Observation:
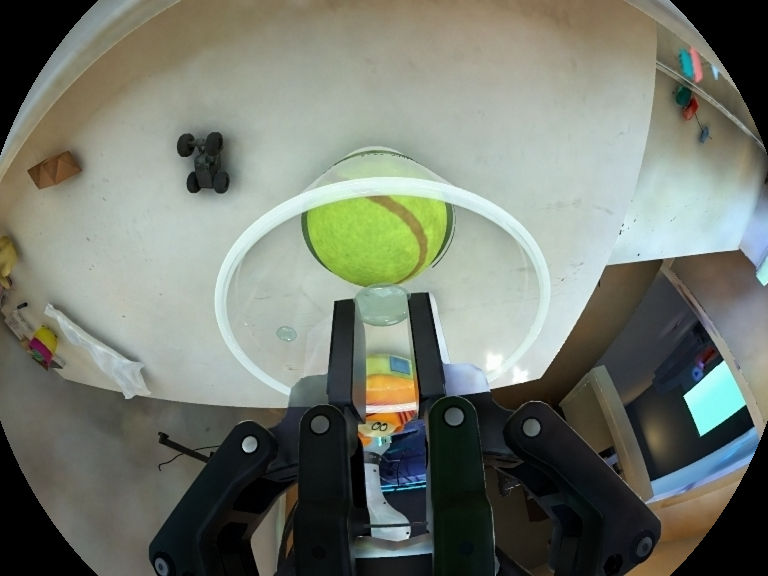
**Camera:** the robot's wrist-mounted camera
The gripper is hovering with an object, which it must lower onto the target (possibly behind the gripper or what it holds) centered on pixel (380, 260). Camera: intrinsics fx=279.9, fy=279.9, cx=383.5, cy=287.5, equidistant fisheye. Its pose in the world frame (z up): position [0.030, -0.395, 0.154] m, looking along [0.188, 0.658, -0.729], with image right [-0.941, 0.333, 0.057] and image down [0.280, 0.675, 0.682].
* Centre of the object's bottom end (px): (382, 298)
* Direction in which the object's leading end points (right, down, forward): [-0.05, -0.78, 0.62]
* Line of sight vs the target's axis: 38 degrees
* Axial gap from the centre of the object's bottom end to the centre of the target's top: 16.4 mm
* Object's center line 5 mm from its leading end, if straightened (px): (383, 309)
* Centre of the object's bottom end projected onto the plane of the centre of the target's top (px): (380, 268)
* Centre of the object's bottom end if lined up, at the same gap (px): (382, 290)

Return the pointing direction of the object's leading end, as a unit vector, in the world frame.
[-0.05, -0.13, -0.99]

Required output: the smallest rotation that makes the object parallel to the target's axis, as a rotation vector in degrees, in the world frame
[8, -3, 0]

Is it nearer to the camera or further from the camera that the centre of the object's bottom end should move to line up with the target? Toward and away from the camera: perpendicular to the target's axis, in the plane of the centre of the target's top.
Nearer

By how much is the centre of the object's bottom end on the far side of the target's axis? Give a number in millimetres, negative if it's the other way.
+3.7

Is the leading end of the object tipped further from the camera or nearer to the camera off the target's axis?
Nearer

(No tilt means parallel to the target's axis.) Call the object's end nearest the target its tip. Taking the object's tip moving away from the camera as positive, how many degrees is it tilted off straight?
-8°

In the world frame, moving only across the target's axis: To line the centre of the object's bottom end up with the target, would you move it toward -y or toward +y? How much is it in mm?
-y, 3.5 mm
